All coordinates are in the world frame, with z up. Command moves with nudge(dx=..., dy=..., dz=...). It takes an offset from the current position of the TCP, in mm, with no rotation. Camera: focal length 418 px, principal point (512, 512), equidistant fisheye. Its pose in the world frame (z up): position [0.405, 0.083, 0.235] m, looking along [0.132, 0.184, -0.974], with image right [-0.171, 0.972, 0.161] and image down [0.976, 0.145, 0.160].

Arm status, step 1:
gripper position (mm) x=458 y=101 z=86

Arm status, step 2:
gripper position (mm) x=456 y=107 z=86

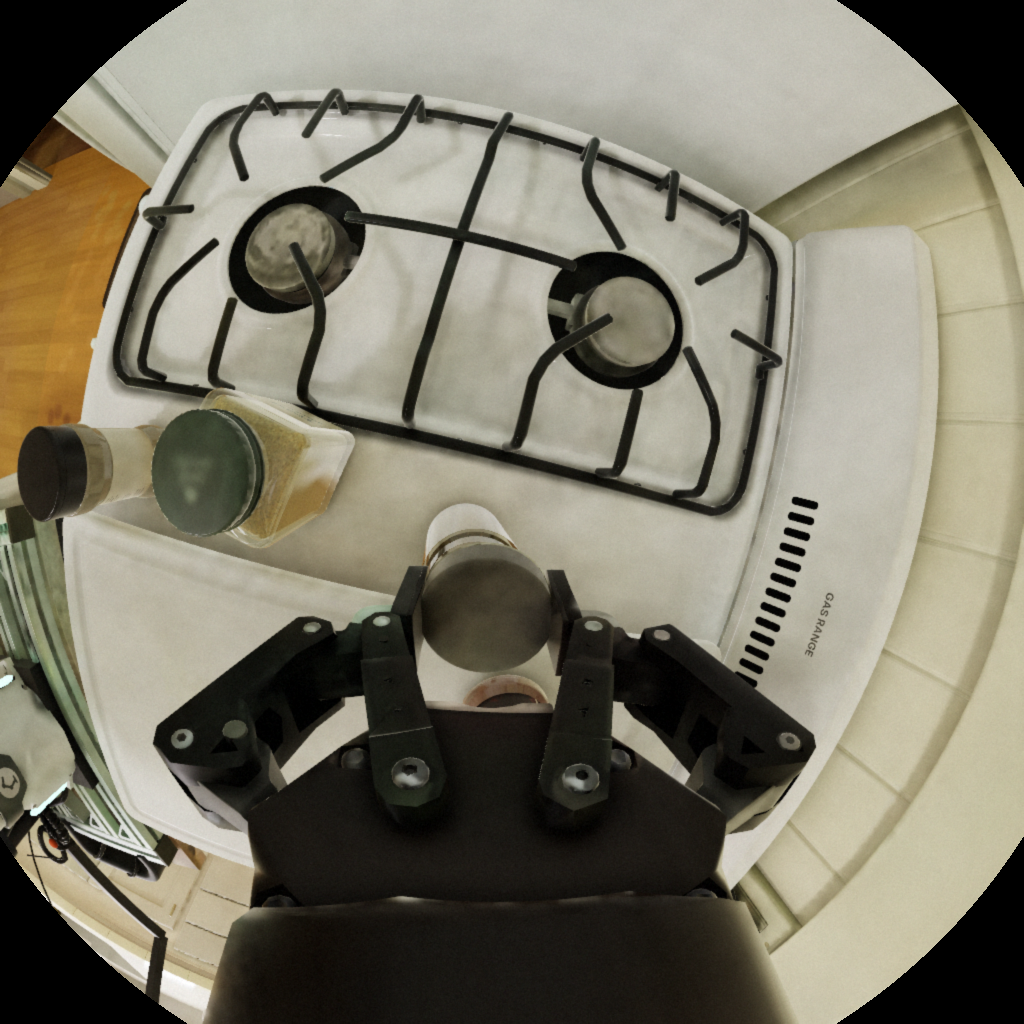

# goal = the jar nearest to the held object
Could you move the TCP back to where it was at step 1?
nudge(dx=2, dy=-6, dz=0)
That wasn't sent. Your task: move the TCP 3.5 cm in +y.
nudge(dx=0, dy=35, dz=0)
